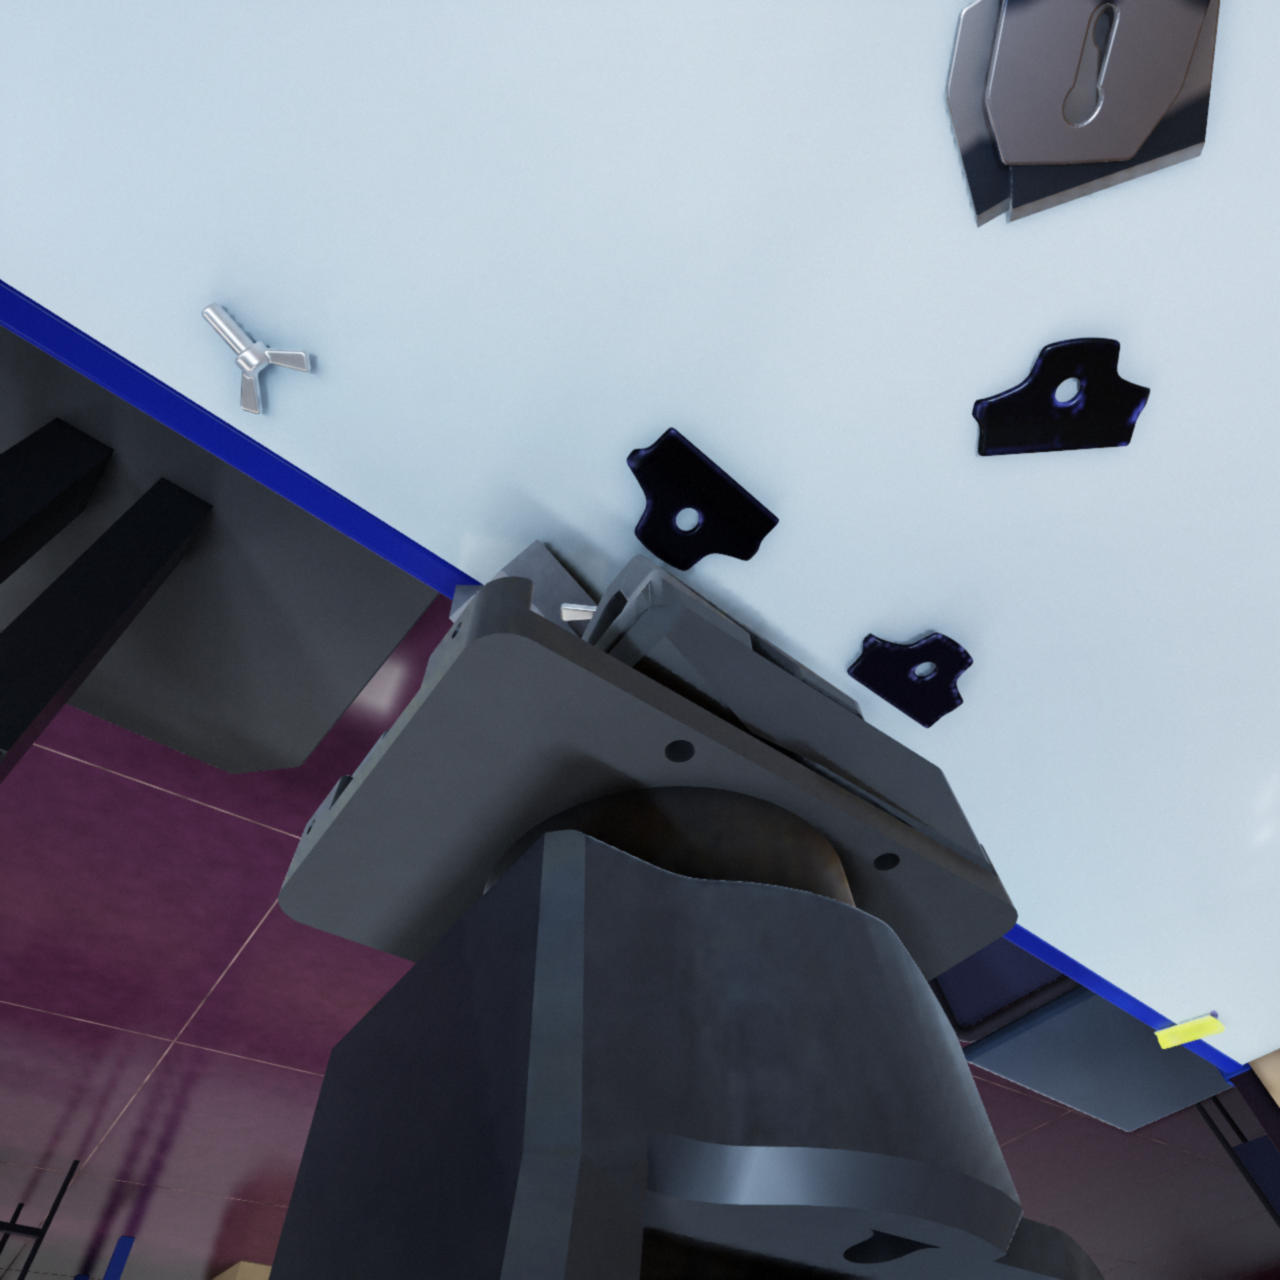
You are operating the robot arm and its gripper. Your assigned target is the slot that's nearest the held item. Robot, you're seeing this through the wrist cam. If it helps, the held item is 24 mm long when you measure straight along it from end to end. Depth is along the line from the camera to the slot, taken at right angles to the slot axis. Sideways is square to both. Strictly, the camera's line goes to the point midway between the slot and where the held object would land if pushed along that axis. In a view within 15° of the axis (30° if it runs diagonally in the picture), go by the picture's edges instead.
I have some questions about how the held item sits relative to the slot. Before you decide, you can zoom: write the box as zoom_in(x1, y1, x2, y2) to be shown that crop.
zoom_in(500, 540, 690, 730)
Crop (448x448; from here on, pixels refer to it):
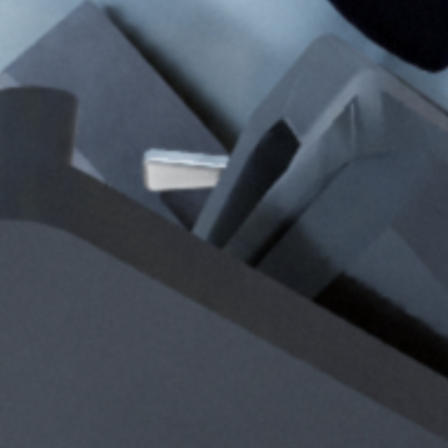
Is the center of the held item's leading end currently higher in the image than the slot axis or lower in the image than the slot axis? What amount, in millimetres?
4.2 mm higher
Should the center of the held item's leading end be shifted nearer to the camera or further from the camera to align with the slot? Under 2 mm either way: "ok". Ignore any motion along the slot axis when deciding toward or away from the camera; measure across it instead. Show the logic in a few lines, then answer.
Leading end at (213, 229), slot at (241, 253)
Gap along the axis ≈ 2.8 mm
Pushed straight in, it lands at (199, 240)
Its miss has a component of 26.9 px nearer to the camera
Scale that way ≈ 5.53 px/mm
Offset = 26.9 / 5.53 = 4.9 mm
Final answer: Further
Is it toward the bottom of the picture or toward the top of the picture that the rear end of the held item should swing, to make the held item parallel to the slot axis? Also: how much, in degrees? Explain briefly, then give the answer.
Leading end at (213, 229)
10 mm back along its center line: (263, 180)
If it were straight, that would be at (267, 189)
The difference has a component of 10.4 px toward the top of the picture
At about 8.85 px/mm, that's 10.4 / 8.85 = 1.2 mm
Its rear end leans asin(1.2 / 10) = 7° that way, so its leading end points toward the bottom of the picture
Final answer: 7° down
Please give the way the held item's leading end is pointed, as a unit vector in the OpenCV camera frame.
[-0.60, 0.55, 0.58]
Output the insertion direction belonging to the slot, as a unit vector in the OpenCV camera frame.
[-0.65, 0.45, 0.61]
